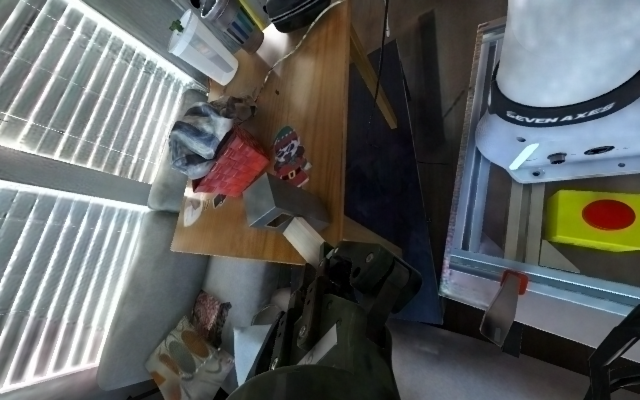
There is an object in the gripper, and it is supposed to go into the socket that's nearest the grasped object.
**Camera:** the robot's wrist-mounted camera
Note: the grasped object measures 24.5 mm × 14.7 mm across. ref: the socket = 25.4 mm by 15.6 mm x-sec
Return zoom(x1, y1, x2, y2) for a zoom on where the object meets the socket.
zoom(240, 170, 340, 270)
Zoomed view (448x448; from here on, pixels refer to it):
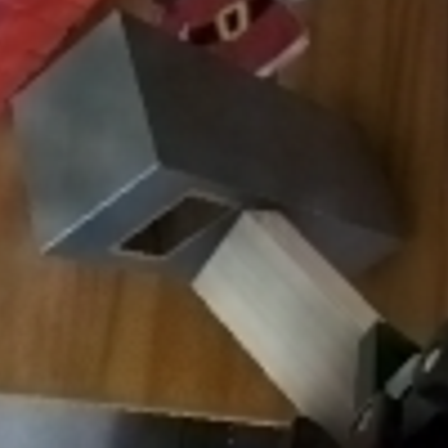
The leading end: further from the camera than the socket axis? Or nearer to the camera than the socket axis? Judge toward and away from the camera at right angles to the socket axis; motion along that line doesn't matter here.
Further
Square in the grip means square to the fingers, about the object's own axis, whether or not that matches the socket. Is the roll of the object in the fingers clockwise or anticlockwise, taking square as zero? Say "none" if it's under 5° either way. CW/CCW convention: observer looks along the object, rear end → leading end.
none
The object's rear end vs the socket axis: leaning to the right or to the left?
Right
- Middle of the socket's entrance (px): [175, 227]
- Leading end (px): [234, 247]
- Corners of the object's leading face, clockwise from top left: [245, 207], [278, 210], [225, 283], [189, 285]
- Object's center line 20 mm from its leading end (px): [285, 302]
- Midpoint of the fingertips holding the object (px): [367, 402]
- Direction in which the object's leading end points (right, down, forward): [-0.67, -0.60, 0.43]
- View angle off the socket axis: 63°
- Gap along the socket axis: 6 mm
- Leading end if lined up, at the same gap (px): [181, 249]
